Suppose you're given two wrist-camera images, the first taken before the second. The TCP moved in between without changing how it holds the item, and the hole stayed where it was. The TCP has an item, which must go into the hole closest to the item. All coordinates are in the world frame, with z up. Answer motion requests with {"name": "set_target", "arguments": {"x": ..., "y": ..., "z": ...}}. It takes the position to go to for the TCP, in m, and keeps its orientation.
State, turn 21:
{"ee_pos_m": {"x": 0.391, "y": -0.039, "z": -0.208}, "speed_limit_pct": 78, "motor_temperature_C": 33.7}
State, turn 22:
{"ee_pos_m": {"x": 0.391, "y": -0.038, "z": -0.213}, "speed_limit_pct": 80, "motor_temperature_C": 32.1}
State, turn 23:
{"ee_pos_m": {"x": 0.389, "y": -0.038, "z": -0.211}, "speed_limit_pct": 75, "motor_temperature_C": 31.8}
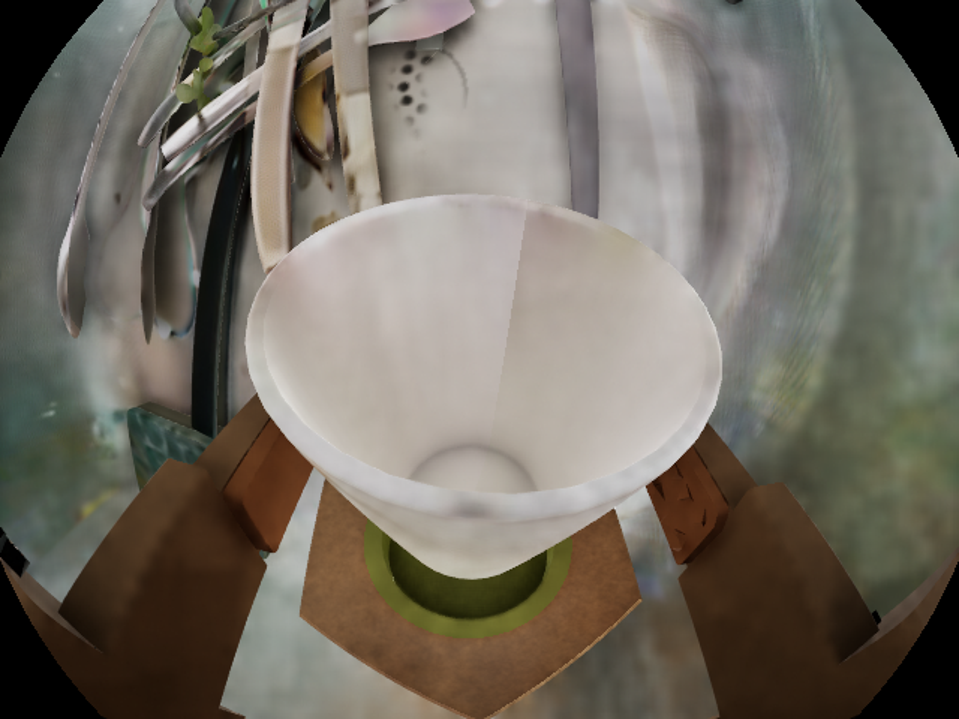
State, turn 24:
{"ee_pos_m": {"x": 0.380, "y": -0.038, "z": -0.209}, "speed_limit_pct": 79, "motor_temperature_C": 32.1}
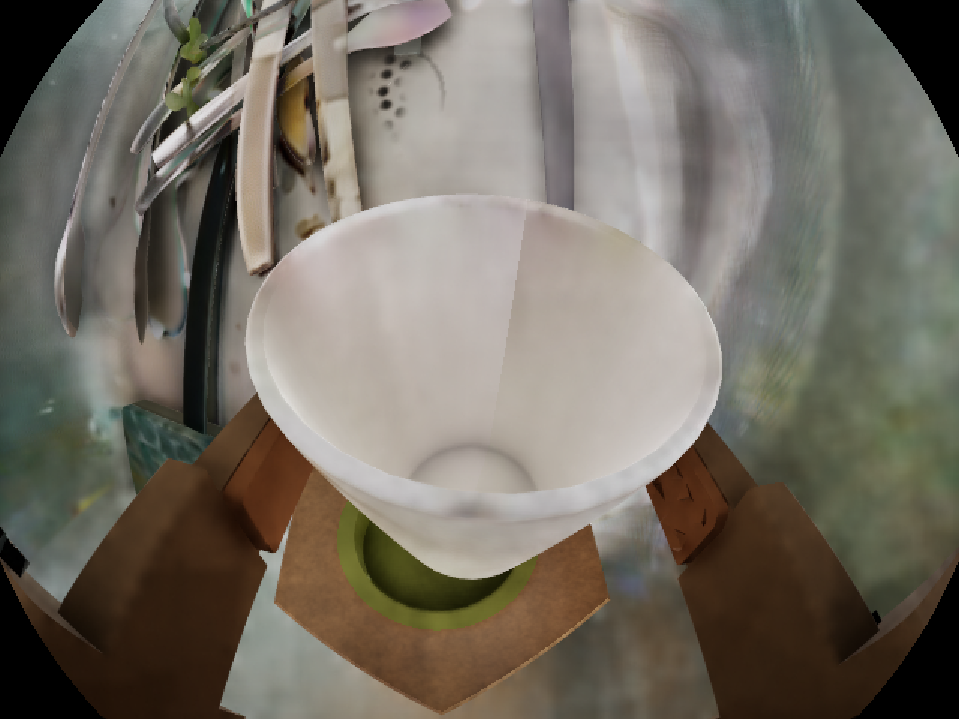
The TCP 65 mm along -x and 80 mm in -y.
{"name": "set_target", "arguments": {"x": 0.315, "y": -0.118, "z": -0.209}}
